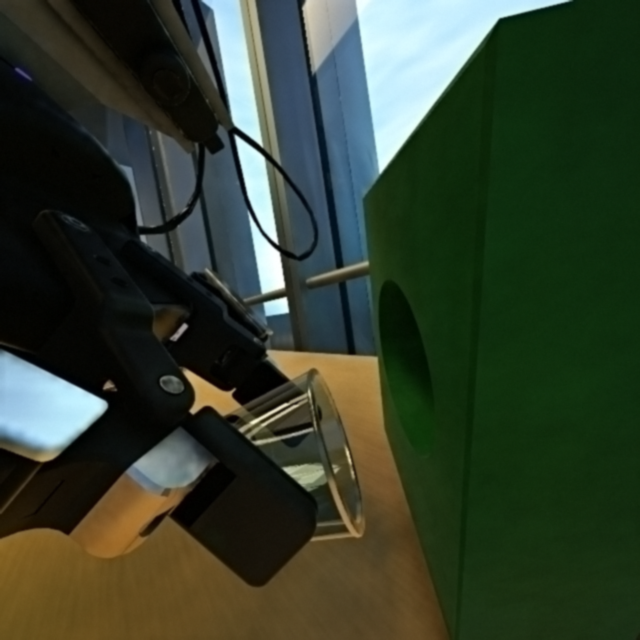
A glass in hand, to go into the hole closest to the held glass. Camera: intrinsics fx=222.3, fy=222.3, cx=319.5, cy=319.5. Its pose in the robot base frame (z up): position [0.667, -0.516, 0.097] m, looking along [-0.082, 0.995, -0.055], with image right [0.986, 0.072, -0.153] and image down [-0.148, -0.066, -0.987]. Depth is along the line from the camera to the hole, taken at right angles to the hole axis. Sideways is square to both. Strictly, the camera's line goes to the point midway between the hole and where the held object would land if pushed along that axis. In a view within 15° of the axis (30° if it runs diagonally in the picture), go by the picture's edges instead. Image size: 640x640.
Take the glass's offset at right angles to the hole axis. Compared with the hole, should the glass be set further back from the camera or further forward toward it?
Further forward

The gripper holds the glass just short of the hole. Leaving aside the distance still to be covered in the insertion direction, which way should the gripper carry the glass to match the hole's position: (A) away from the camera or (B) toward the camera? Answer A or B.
B

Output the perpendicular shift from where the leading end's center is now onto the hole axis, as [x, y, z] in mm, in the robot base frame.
[0.0, 0.4, 23.2]

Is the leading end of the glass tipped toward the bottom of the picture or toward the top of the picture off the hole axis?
Up

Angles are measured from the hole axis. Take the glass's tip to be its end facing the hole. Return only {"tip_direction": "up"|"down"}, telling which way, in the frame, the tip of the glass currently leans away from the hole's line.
{"tip_direction": "up"}

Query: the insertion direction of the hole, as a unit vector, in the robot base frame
[1.00, 0.00, 0.00]

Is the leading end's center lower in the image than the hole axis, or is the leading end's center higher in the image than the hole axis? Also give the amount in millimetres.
Lower, 21.3 mm

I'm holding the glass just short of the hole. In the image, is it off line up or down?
down

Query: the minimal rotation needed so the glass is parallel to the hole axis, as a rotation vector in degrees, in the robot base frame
[0, 12, -2]

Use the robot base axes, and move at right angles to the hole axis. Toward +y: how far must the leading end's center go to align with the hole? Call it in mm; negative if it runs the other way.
0.4

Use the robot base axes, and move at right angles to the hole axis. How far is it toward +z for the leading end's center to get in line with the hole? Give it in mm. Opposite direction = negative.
23.2
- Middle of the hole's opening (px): (397, 361)
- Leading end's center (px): (337, 437)
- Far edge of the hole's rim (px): (385, 371)
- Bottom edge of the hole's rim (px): (419, 455)
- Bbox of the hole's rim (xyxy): [378, 279, 435, 457]
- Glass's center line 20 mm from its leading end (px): (283, 455)
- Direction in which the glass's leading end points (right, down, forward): [0.93, -0.35, -0.06]
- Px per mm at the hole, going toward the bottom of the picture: 3.1
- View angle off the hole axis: 77°
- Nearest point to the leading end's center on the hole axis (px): (327, 370)
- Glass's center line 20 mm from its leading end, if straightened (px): (280, 443)
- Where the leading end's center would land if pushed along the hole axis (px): (407, 430)
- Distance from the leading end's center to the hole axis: 23.2 mm
